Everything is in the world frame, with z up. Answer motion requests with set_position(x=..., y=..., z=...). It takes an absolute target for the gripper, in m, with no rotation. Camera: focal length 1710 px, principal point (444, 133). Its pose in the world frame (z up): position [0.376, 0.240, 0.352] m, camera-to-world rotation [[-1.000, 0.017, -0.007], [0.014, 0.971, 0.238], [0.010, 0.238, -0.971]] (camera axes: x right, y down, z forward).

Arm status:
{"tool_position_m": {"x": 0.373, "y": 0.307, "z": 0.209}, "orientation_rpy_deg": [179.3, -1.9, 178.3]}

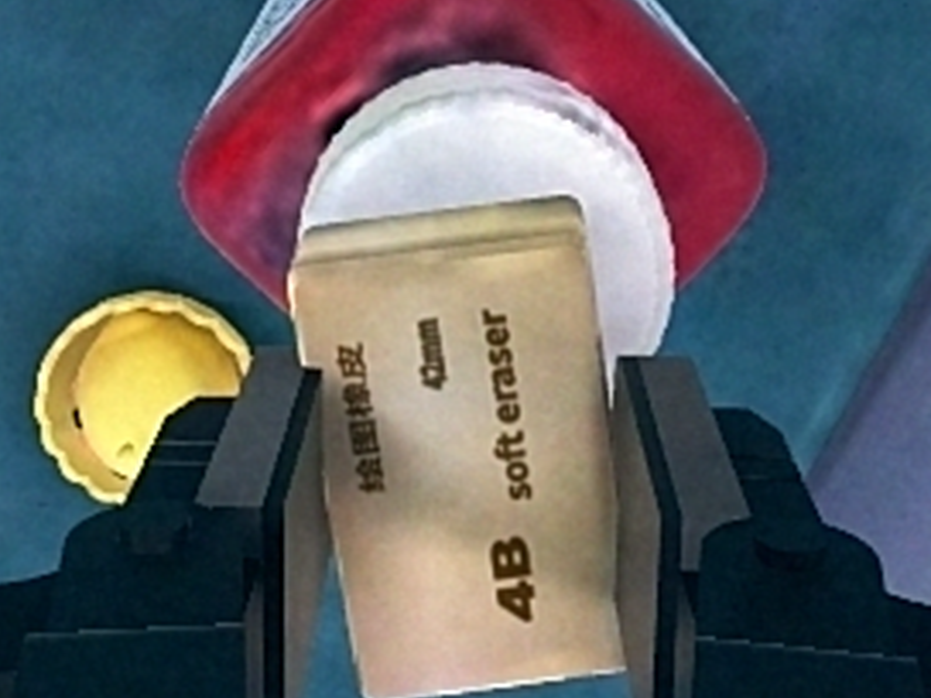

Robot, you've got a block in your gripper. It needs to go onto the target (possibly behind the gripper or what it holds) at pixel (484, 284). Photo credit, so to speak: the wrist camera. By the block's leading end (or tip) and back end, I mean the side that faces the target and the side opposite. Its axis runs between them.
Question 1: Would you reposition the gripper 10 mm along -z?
set_position(x=0.373, y=0.307, z=0.199)
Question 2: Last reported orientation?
[179.3, -1.9, 178.3]
